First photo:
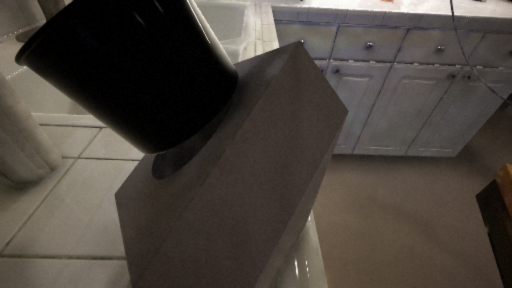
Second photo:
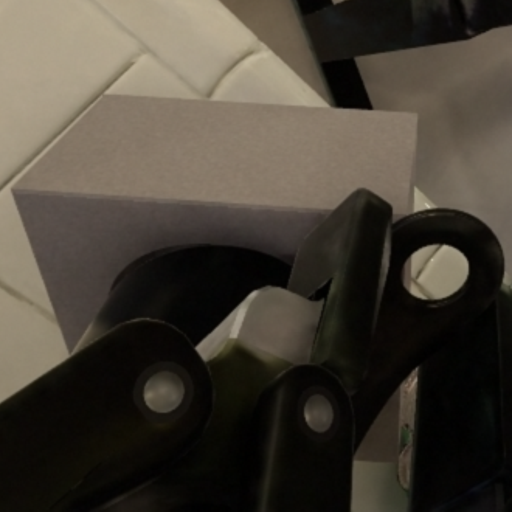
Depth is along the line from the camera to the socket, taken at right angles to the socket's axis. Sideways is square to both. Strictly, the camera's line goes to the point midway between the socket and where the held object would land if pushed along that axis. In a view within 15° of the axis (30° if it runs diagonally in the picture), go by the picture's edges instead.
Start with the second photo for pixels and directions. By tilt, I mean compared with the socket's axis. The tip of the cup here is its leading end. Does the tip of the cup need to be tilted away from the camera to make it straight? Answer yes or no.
no
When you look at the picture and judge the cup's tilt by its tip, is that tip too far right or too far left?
The tip is too far left.
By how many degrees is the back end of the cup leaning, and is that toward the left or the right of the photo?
3°, toward the right.
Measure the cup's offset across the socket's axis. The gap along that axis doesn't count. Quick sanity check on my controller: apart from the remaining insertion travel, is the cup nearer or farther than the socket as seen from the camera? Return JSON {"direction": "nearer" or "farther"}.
{"direction": "nearer"}
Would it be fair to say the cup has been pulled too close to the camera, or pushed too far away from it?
pulled
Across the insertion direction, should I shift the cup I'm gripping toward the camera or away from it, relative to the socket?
I should shift it away from the camera.
